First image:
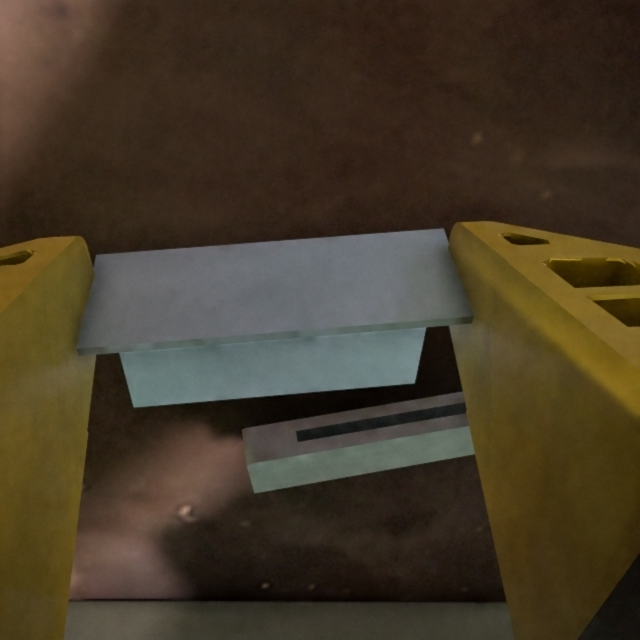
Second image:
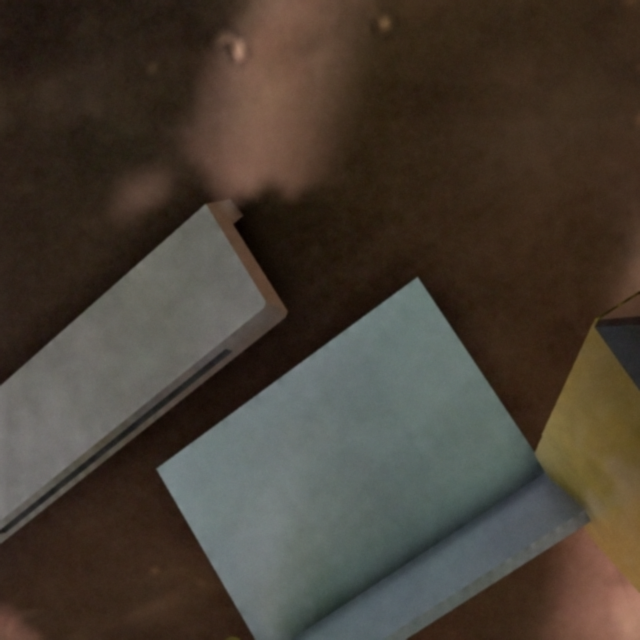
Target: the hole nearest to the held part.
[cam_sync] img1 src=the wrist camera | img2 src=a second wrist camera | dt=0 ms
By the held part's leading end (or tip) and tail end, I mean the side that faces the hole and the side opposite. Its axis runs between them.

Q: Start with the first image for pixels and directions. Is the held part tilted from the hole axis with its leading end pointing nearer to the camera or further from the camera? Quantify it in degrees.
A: 15° nearer
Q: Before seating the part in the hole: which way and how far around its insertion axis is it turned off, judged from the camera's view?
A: clockwise 5°
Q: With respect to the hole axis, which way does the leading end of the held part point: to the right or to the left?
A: right
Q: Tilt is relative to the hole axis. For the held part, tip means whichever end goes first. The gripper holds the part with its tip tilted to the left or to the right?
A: The tip is tilted to the right.
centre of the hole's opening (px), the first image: (434, 413)
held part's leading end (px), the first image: (275, 392)
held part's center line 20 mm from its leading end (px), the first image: (267, 322)
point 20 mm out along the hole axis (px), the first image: (451, 373)
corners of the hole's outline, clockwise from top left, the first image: (295, 431), (564, 385), (568, 395), (297, 442)
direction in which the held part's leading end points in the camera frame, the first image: [0.02, 0.70, 0.72]
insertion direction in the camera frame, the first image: [-0.01, 0.48, 0.88]
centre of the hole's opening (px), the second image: (107, 447)
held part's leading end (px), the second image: (282, 376)
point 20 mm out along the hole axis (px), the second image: (152, 555)
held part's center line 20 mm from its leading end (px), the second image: (352, 475)
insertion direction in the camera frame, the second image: [-0.51, -0.78, 0.37]
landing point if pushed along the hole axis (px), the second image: (265, 345)
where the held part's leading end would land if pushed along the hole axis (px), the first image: (277, 404)
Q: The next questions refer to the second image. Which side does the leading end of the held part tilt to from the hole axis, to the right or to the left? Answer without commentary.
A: left
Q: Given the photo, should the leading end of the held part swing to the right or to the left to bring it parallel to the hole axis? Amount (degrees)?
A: 7° right
